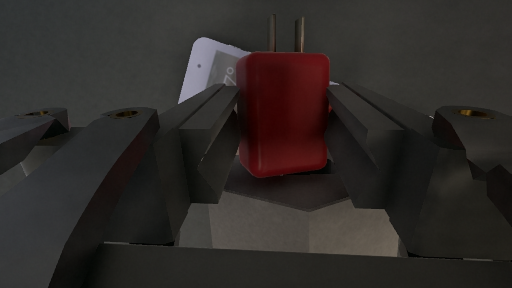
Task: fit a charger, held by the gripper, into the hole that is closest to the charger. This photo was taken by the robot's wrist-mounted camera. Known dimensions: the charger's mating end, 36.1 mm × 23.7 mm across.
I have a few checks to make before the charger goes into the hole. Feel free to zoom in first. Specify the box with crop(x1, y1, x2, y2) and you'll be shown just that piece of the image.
crop(130, 0, 410, 280)
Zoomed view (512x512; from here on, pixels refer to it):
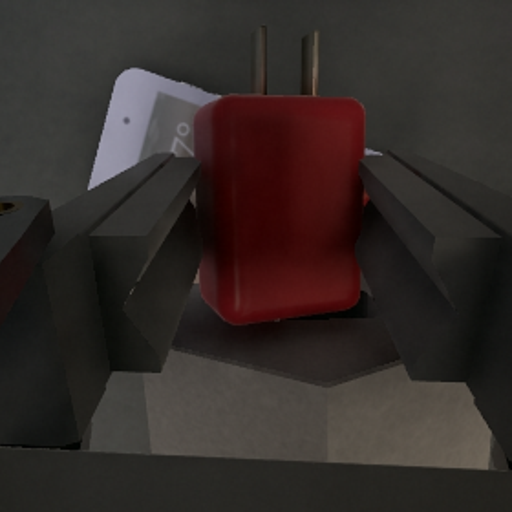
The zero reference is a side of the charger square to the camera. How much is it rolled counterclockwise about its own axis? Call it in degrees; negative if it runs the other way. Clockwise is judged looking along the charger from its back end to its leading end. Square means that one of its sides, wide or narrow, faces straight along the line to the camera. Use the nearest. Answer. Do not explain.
+23.9
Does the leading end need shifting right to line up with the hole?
Yes
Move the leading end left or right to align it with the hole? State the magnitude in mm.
6.9 mm right
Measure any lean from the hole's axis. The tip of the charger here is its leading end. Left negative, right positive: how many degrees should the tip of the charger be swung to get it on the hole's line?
1.7°
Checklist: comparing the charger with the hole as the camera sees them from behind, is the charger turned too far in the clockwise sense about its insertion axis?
No
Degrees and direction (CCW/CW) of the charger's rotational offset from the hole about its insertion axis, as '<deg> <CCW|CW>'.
22.3 CCW
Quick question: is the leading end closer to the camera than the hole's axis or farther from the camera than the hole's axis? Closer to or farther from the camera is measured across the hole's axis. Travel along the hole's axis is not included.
Closer
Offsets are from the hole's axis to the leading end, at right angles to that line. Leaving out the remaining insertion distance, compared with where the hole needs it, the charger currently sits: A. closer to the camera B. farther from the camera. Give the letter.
A
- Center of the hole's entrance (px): [304, 303]
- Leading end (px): [277, 307]
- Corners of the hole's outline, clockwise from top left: [237, 292], [364, 288], [387, 317], [231, 321]
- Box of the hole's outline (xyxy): [231, 288, 387, 321]
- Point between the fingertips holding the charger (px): [278, 199]
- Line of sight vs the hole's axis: 72.0 degrees
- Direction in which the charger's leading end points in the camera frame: [0.03, 0.98, 0.22]
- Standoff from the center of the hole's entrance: 3.5 mm
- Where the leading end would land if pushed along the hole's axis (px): [278, 320]
